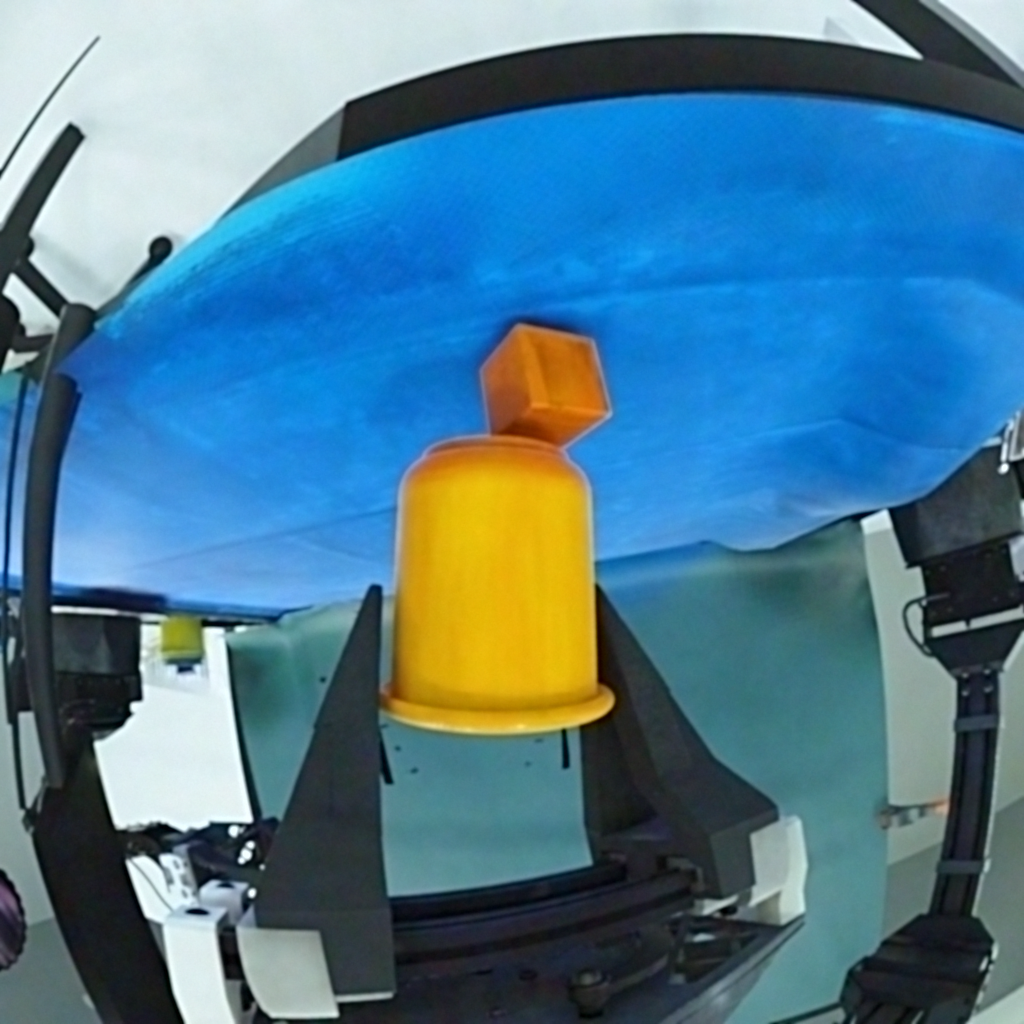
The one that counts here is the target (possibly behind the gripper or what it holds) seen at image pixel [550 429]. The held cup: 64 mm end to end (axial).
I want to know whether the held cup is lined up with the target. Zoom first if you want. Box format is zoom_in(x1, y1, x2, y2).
zoom_in(250, 190, 770, 710)
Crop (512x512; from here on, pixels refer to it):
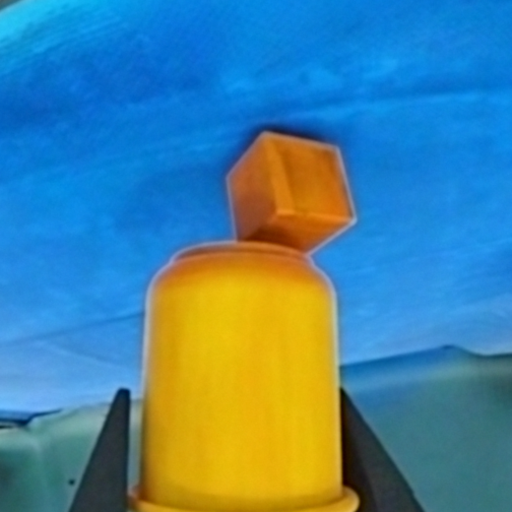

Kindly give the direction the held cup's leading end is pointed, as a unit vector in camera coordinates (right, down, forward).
[0.01, -0.98, 0.17]

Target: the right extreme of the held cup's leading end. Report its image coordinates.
(313, 263)

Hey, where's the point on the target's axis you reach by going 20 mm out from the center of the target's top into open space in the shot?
(307, 304)

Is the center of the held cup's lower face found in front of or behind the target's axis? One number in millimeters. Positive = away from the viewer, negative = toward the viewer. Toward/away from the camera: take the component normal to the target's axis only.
-3.5

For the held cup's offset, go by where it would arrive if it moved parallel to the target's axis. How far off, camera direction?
3.5 mm too close to the camera.

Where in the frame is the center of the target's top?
(295, 236)

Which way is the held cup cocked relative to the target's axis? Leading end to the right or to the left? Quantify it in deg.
Right, 9°

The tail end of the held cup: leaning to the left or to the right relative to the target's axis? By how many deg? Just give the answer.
Left, 9°

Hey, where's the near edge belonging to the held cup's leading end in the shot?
(232, 241)

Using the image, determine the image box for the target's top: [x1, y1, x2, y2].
[235, 211, 358, 255]

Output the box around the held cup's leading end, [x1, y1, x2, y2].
[170, 241, 313, 281]

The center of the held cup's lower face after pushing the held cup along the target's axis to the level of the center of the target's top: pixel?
(238, 240)

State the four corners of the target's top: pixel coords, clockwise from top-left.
(235, 251), (277, 211), (358, 221), (309, 255)

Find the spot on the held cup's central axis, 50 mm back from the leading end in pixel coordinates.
(239, 454)

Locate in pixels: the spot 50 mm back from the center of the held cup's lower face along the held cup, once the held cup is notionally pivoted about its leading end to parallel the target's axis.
(269, 453)

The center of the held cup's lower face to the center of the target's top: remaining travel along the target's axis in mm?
7.0 mm

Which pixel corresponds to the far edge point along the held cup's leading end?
(248, 281)

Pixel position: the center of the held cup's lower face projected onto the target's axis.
(299, 259)

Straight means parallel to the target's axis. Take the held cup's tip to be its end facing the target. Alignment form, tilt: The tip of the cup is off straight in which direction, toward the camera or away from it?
The tip is off straight by 3° toward the camera.

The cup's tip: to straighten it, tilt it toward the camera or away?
Away, by 3°.

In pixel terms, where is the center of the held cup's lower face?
(241, 264)

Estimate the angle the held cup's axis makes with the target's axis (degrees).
9°
